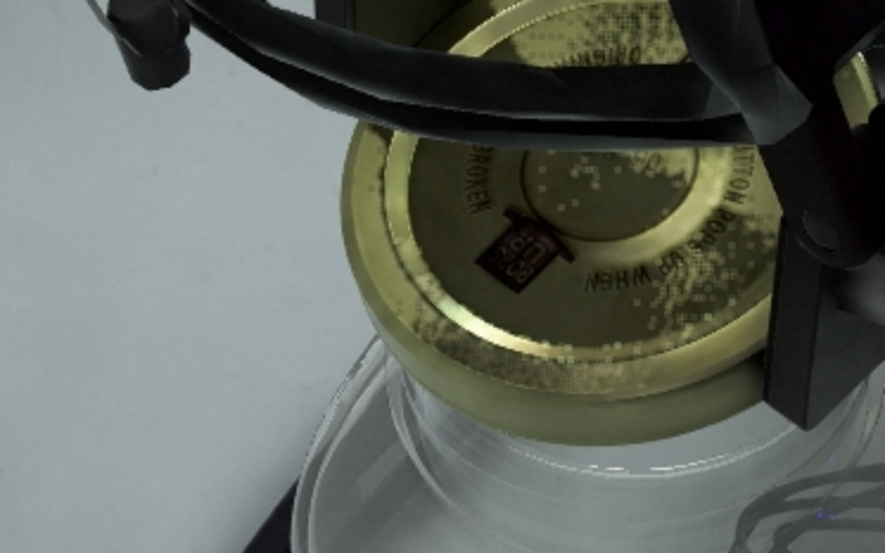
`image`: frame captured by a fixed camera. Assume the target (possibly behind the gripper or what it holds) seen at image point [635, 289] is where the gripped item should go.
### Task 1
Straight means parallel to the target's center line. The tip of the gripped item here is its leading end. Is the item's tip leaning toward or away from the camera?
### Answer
It's leaning away from the camera.
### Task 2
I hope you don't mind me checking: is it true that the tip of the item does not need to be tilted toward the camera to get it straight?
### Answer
No
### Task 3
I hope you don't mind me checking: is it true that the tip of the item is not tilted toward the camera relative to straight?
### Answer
Yes
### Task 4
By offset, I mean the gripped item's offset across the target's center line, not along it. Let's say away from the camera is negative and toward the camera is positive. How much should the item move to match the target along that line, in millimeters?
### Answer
+4.5 mm
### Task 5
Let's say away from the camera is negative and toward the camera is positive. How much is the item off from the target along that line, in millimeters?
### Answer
-4.5 mm
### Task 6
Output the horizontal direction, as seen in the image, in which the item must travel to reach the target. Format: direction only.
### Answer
right
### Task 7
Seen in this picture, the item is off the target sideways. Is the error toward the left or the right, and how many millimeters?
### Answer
Toward the left, 1.7 mm
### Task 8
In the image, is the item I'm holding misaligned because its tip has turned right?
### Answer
Yes
